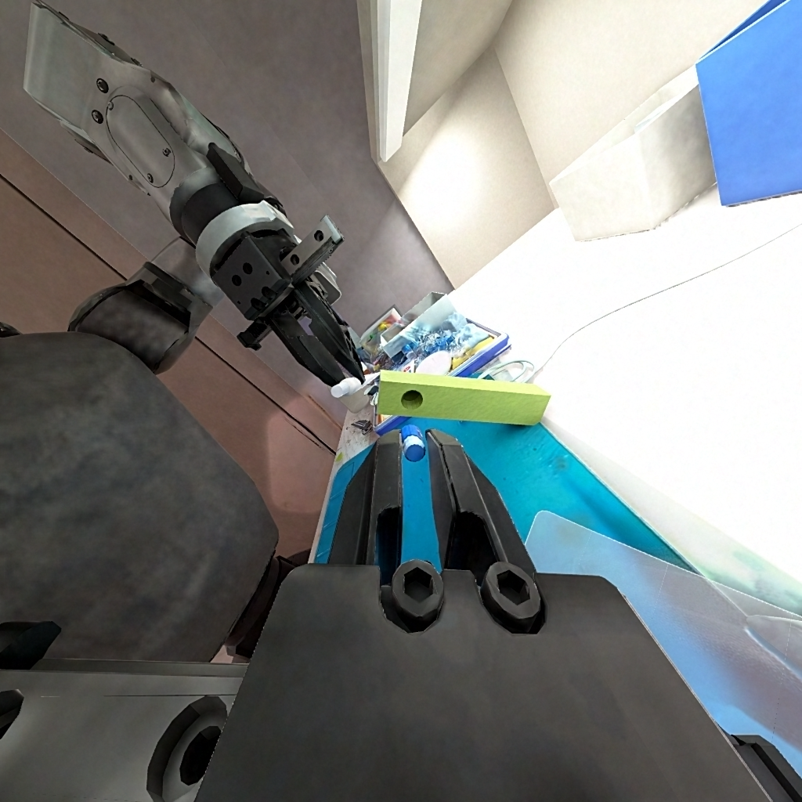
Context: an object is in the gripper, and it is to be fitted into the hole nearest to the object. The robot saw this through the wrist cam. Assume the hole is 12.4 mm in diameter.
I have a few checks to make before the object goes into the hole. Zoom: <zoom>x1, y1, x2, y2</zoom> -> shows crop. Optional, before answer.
<zoom>340, 380, 460, 500</zoom>
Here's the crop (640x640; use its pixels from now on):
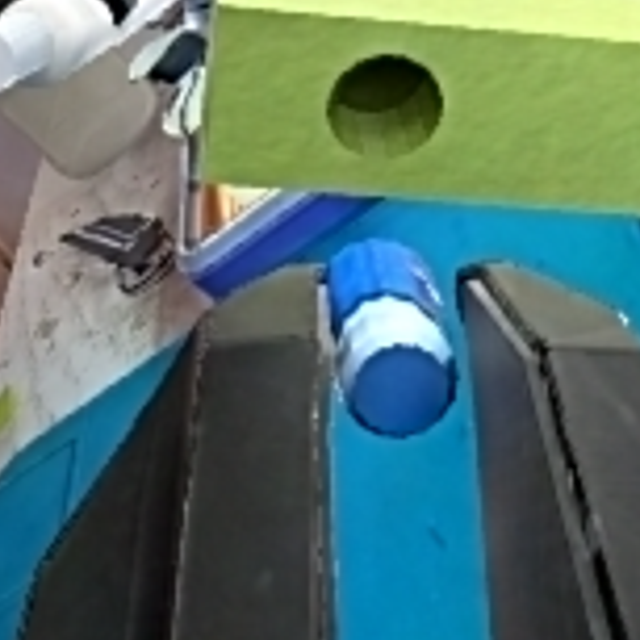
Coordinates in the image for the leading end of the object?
(374, 295)
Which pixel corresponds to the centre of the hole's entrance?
(385, 108)
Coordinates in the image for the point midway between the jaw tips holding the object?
(393, 285)
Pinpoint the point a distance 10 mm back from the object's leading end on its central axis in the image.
(387, 340)
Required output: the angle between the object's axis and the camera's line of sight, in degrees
22.1
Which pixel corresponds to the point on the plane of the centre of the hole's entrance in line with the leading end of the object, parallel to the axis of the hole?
(346, 149)
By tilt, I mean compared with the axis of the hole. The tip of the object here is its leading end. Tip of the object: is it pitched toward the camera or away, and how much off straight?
Away, 12.9°
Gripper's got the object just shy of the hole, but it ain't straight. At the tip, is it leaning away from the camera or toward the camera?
Away
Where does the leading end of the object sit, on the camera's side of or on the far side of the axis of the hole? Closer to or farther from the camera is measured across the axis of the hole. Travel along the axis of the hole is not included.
far side
